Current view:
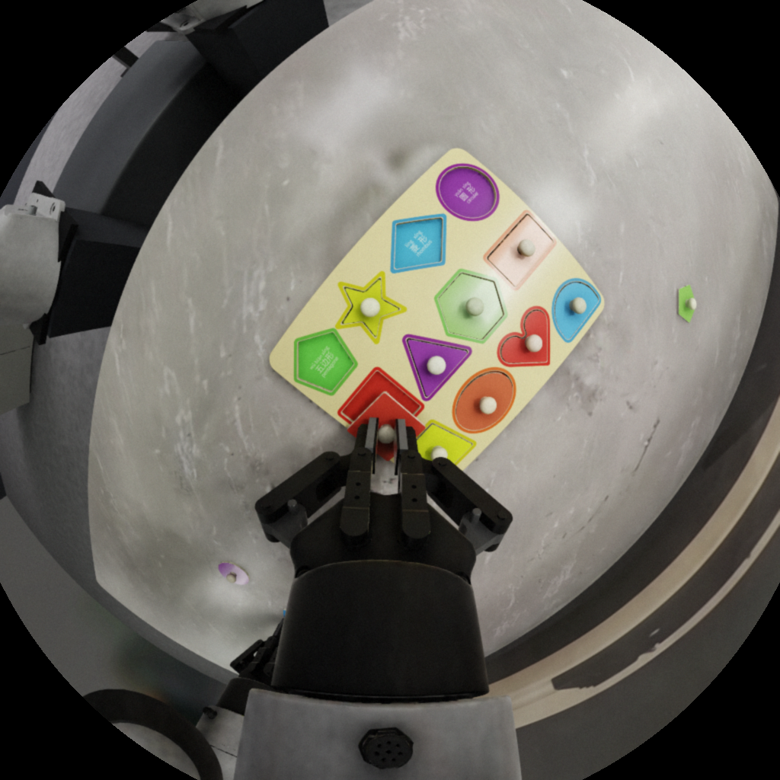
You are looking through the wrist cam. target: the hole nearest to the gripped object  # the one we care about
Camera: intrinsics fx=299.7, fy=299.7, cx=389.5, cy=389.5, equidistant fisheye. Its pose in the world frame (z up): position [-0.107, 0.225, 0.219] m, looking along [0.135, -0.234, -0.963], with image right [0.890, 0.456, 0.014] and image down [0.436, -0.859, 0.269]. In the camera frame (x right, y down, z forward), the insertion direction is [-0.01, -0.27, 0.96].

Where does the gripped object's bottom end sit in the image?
(386, 427)

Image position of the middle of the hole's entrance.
(380, 409)

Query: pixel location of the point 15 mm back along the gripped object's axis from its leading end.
(386, 437)

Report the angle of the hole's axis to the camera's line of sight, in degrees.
19°

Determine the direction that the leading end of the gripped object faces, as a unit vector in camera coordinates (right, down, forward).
[0.00, -0.39, 0.92]

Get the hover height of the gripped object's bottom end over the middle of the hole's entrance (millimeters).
6.0 mm

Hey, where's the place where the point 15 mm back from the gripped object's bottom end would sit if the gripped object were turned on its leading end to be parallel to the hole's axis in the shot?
(386, 435)

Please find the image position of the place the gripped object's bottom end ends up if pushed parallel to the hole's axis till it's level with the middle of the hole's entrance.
(386, 424)

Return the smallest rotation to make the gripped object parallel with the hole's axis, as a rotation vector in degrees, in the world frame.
[-7, -3, 0]

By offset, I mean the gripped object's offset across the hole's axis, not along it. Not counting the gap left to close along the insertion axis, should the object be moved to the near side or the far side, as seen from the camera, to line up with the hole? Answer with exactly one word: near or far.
near

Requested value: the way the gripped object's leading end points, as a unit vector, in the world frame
[-0.04, 0.12, -0.99]

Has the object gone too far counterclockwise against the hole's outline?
No

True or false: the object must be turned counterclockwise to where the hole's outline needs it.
True

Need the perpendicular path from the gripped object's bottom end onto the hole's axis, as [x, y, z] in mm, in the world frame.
[-9.0, 8.5, 0.0]
